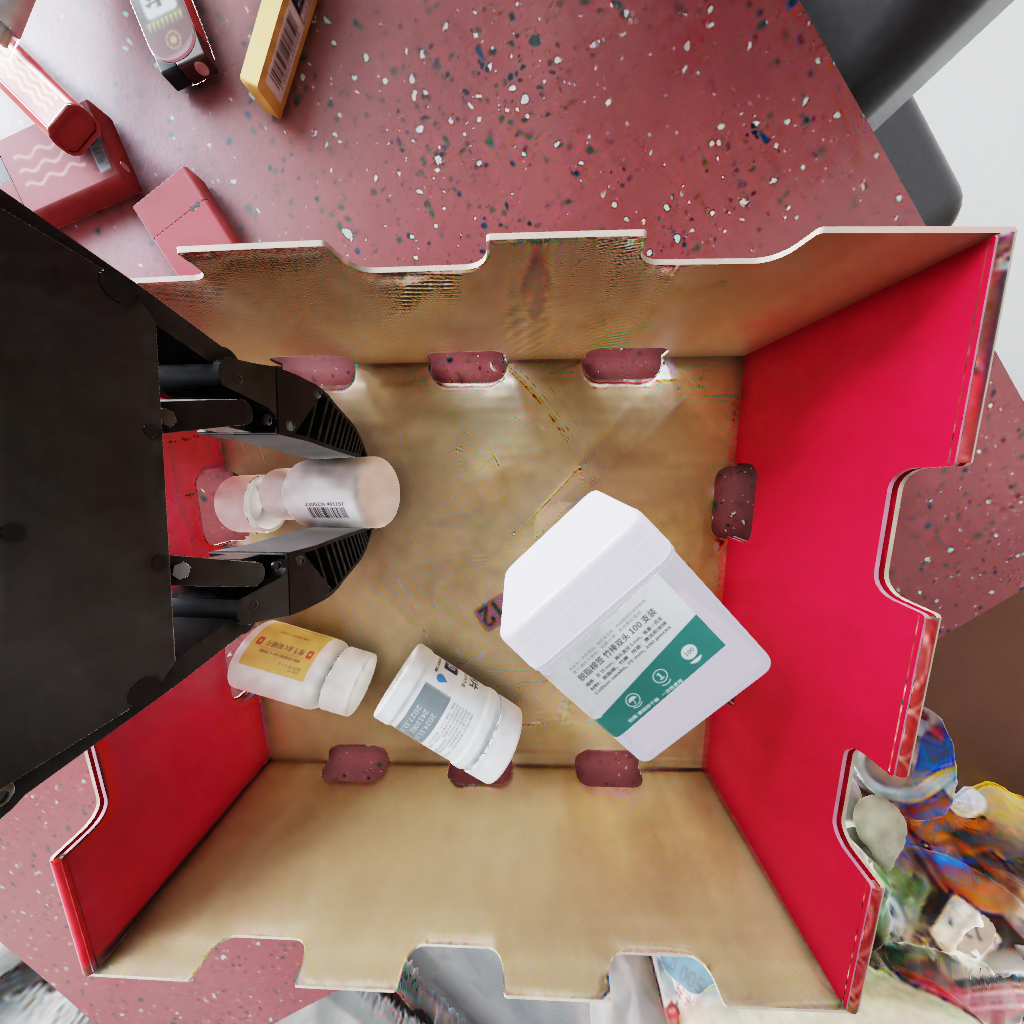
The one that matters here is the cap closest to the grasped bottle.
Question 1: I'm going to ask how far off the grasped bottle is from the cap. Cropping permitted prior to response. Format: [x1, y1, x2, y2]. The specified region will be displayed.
[160, 390, 450, 680]
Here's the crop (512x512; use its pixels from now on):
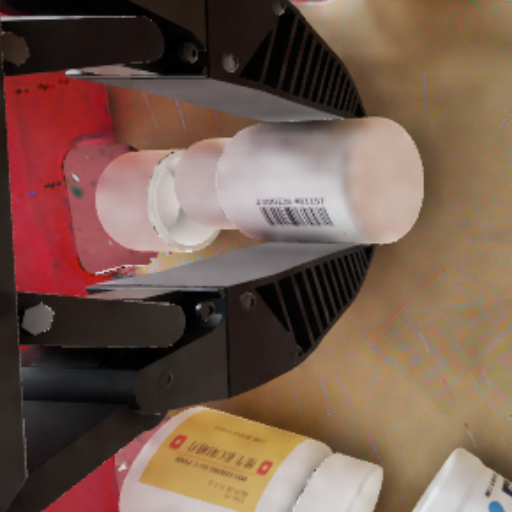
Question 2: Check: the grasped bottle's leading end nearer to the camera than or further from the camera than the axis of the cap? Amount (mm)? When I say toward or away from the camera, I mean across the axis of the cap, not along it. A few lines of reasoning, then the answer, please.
Leading end at [218, 184], cap at [191, 200]
Gap along the axis ≈ 10.8 mm
Pushed straight in, it lands at [182, 184]
Its miss has a component of 8.0 px nearer to the camera
Scale that way ≈ 2.69 px/mm
Offset = 8.0 / 2.69 = 3.0 mm
Answer: nearer, 3.0 mm
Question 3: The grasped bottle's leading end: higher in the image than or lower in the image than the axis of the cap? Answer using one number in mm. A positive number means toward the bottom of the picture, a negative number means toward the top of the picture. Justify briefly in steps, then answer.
Leading end at [218, 184], cap at [191, 200]
Gap along the axis ≈ 10.8 mm
Pushed straight in, it lands at [182, 184]
Its miss has a component of 16.2 px toward the top of the picture
Scale that way ≈ 3.4 px/mm
Offset = 16.2 / 3.4 = 4.8 mm
Answer: -4.8
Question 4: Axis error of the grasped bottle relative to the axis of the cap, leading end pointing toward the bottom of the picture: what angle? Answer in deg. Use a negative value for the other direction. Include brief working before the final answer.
Leading end at [218, 184]
50 mm back along its center line: [367, 181]
If it were straight, that would be at [387, 181]
The difference has a component of 0.1 px toward the bottom of the picture
At about 3.59 px/mm, that's 0.1 / 3.59 = 0.0 mm
Its rear end leans asin(0.0 / 50) = 0° that way
Answer: 0
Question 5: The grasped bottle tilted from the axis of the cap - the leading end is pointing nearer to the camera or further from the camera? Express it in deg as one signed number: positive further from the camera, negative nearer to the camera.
12
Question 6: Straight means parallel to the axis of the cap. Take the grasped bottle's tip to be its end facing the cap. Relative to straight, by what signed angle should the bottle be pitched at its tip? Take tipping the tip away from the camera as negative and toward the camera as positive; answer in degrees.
+12°
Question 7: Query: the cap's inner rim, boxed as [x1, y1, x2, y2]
[153, 156, 223, 244]
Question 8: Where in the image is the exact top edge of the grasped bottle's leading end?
[216, 138]
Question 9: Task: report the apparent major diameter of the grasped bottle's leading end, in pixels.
91 px
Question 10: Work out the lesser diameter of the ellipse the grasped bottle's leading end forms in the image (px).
82 px
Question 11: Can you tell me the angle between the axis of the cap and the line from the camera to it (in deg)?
51 degrees
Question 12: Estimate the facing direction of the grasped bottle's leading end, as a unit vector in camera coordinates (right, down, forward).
[-0.97, 0.00, 0.24]
